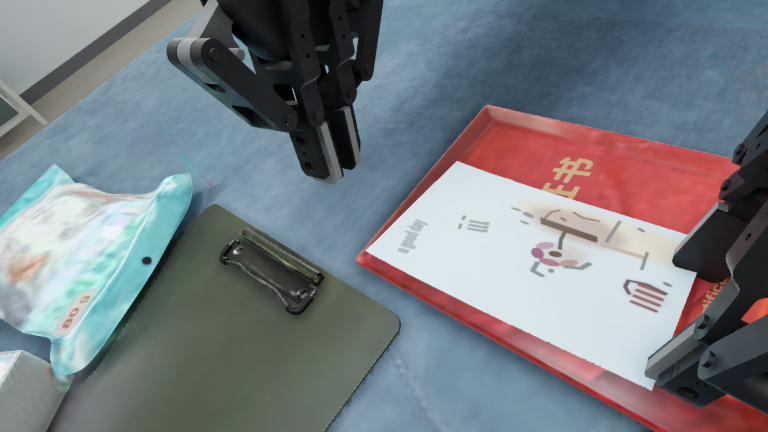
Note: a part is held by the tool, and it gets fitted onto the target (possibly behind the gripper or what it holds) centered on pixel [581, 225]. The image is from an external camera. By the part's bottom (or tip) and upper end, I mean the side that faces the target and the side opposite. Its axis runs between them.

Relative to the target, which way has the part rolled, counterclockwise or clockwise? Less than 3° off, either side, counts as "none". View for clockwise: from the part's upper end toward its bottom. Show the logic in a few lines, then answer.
Across its bottom, its midline runs from (467, 226) to (683, 308)
Matched to the target, that would run from (471, 222) to (680, 314)
So it's rolled about 4° counterclockwise
Answer: counterclockwise
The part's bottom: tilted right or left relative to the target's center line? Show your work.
Bottom at (561, 262)
10 mm back along its center line: (563, 248)
If it were straight, that would be at (560, 251)
The difference has a component of 3.1 px right
At about 2.23 px/mm, that's 3.1 / 2.23 = 1.4 mm
Its upper end leans asin(1.4 / 10) = 8° that way, so its bottom points left
Answer: left
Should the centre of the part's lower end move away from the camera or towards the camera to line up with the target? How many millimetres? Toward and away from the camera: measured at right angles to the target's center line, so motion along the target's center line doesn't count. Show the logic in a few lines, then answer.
Bottom at (561, 262), target at (581, 225)
Gap along the axis ≈ 14.6 mm
Pushed straight on, it lands at (563, 277)
Its miss has a component of 51.3 px towards the camera
Scale that way ≈ 1.56 px/mm
Offset = 51.3 / 1.56 = 32.9 mm
Answer: away, 32.9 mm
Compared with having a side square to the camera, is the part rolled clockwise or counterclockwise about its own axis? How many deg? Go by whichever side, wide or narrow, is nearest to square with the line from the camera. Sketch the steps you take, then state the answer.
Across its bottom, its midline runs from (467, 226) to (683, 308)
Square to the camera, that would run from (456, 245) to (686, 281)
So it's rolled about 17° clockwise
Answer: clockwise, 17°
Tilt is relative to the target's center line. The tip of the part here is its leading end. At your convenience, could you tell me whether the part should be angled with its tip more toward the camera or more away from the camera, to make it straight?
Away
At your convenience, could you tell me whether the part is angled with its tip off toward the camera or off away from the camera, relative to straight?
Toward
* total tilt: 13°
